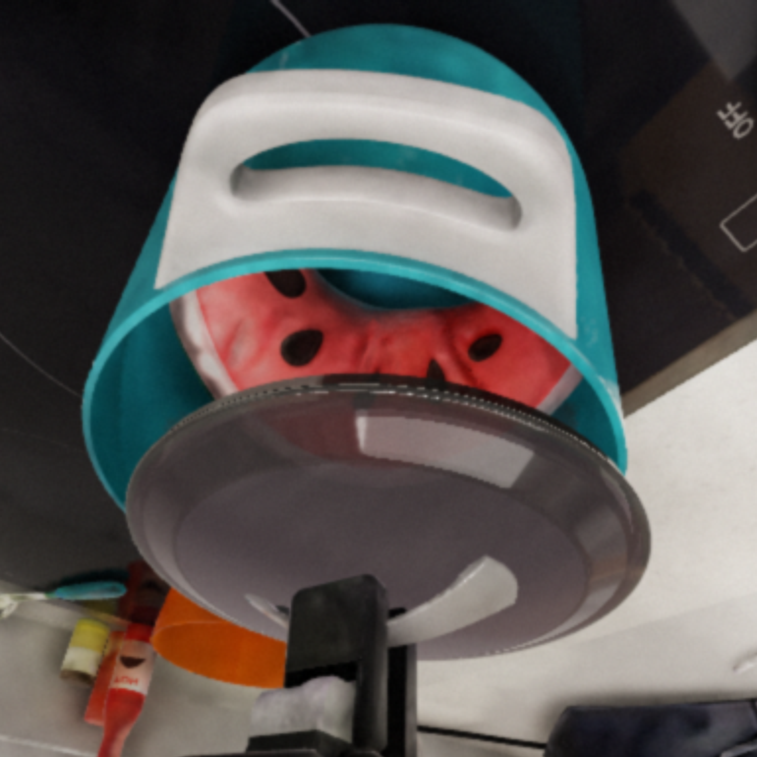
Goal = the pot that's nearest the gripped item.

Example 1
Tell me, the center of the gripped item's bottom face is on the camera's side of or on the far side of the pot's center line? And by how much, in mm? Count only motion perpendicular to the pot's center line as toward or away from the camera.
17.5 mm to the far side
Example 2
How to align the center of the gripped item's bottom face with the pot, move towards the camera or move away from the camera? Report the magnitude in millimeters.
17.5 mm towards
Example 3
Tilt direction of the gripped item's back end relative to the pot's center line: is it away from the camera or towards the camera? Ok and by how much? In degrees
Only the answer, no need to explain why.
1° away
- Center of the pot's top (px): [338, 486]
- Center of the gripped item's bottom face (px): [375, 558]
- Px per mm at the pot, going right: 4.7
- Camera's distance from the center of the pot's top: 12.4 cm
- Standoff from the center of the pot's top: 6.4 mm
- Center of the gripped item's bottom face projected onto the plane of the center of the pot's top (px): [377, 535]
